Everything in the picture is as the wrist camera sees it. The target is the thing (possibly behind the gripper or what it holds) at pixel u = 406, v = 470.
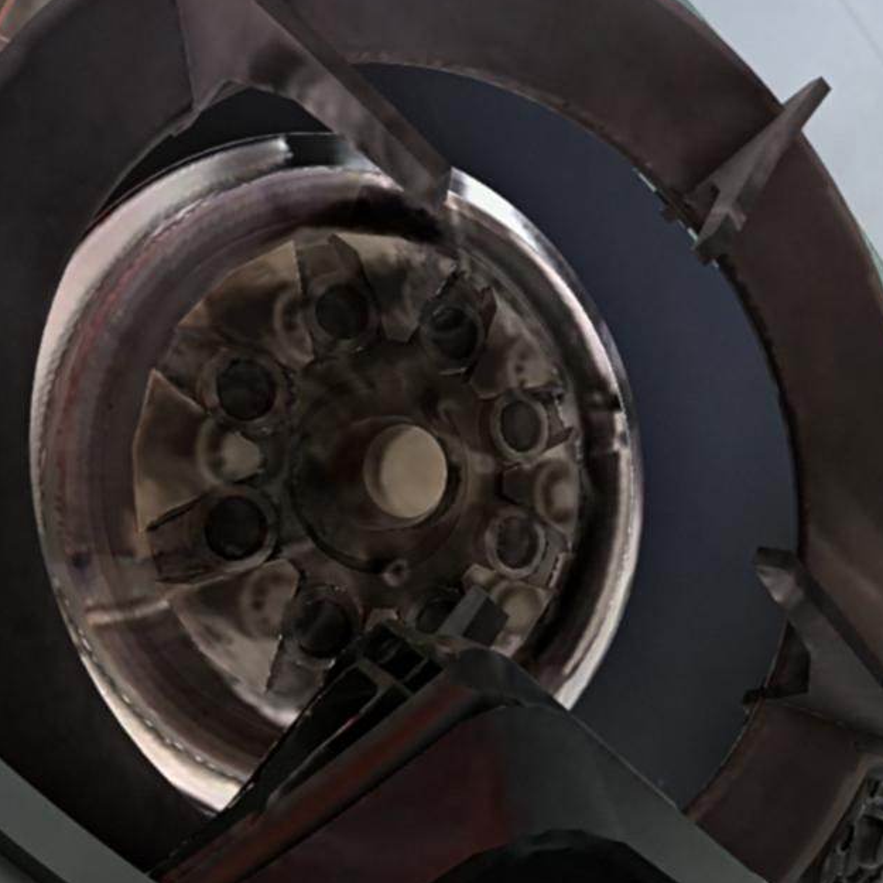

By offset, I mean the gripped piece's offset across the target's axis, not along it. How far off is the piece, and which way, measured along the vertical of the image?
3.2 mm toward the top
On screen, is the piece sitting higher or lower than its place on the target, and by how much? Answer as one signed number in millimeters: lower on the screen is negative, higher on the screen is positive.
+3.2 mm
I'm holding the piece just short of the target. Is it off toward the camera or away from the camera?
It's off away from the camera.
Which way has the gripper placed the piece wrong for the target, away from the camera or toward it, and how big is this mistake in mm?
Away from the camera, 1.9 mm.
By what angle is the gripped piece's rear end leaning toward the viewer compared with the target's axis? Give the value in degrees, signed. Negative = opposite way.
1
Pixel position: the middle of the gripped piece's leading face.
(498, 445)
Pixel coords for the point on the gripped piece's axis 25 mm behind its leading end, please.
(563, 417)
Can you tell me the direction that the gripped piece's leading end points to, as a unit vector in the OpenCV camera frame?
[-0.38, 0.24, 0.89]
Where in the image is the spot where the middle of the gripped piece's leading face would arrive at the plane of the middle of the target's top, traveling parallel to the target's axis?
(410, 458)
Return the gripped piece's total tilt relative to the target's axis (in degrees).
9°
